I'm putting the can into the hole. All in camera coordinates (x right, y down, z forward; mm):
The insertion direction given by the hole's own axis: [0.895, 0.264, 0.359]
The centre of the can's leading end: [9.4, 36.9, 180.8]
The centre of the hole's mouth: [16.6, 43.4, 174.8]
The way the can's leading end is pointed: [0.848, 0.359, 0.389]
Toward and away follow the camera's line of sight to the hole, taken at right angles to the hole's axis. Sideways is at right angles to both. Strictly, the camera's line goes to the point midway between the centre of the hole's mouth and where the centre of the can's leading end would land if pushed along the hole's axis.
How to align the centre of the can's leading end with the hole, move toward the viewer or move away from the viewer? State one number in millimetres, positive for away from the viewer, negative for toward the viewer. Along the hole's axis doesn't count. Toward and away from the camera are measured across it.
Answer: -7.7

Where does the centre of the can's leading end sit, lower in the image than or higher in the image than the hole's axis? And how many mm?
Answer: higher, 6.0 mm

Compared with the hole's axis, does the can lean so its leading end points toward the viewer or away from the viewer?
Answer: away

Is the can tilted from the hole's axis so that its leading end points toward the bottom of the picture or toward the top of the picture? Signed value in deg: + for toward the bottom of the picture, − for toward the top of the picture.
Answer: +5
